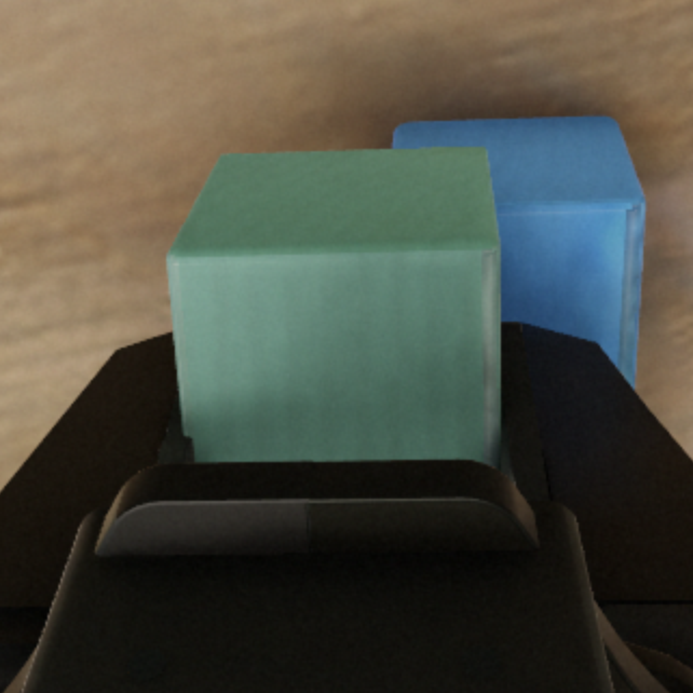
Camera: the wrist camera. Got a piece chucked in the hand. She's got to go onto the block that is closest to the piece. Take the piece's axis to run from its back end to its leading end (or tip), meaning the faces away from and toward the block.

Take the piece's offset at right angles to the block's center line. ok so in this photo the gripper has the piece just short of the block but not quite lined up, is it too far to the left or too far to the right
too far to the left
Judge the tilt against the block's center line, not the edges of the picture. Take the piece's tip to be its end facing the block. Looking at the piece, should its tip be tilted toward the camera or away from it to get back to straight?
toward
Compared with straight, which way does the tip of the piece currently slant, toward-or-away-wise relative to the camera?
Away from the camera
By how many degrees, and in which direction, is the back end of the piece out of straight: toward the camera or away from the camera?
4°, toward the camera
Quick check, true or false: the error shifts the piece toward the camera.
True
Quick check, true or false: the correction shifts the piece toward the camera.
False
